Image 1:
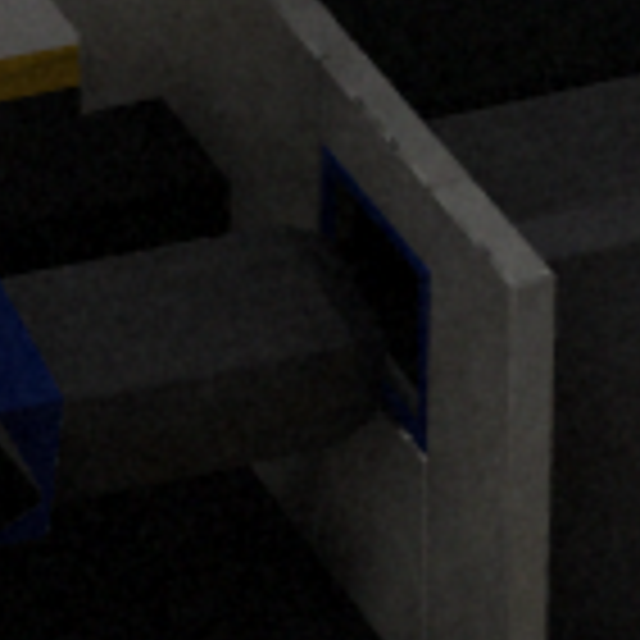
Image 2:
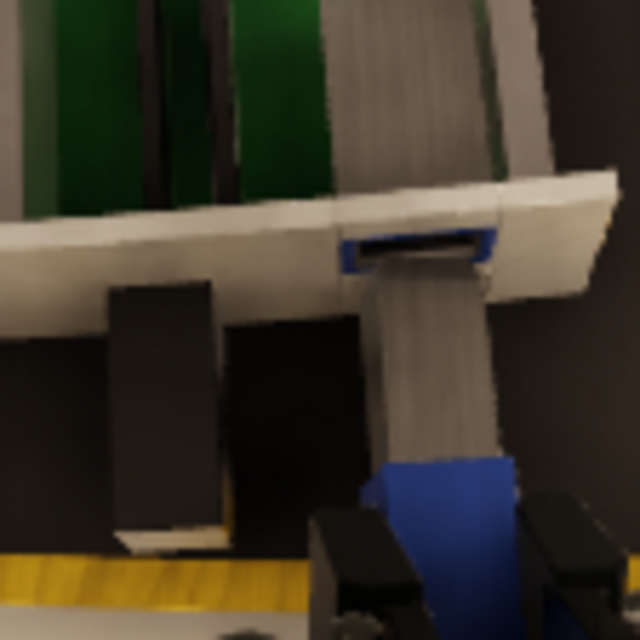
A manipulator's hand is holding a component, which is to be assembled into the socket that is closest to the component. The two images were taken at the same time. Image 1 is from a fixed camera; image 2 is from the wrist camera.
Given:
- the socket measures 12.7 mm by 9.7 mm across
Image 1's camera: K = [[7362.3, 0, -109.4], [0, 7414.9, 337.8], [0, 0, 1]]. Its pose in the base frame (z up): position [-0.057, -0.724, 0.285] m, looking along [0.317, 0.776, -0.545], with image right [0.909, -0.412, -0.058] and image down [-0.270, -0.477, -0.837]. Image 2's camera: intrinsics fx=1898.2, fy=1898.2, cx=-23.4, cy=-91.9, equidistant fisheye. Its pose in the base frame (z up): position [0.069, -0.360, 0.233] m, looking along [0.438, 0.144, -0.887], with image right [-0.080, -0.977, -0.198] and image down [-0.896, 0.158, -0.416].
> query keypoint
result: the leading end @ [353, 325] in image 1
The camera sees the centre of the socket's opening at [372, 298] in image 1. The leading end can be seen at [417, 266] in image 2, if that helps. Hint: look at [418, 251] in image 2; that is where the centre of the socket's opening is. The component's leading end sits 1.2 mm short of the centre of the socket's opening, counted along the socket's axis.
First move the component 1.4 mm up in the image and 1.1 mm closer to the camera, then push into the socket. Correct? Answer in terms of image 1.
Not yet. Turn the component 12° counterclockwise, as seen from its rear end. Then make that move, and push it straight in.
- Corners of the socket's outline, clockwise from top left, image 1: [330, 176], [416, 280], [414, 422], [329, 316]
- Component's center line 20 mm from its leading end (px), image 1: [62, 384]
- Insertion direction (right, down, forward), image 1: [0.94, -0.21, 0.28]
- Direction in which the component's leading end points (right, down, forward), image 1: [0.93, -0.18, 0.31]
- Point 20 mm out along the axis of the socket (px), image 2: [433, 431]
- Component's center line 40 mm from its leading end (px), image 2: [448, 628]
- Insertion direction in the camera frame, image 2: [-0.01, -0.89, 0.46]
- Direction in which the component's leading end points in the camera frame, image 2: [-0.01, -0.87, 0.49]
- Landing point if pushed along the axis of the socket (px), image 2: [416, 256]
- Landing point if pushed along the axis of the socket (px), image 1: [371, 321]
